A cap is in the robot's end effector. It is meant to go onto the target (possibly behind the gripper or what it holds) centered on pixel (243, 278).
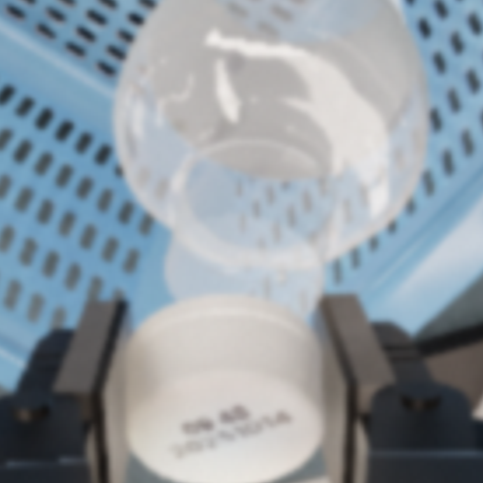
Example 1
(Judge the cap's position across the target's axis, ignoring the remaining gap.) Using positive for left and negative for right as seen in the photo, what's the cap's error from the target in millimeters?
+0.8 mm

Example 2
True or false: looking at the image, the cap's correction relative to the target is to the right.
True

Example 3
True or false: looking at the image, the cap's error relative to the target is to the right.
False

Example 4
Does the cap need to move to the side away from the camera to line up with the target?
No

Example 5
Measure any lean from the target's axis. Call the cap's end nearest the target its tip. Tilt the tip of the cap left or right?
Right

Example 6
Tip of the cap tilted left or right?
Left

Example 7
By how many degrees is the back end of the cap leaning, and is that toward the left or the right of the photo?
10°, toward the right.
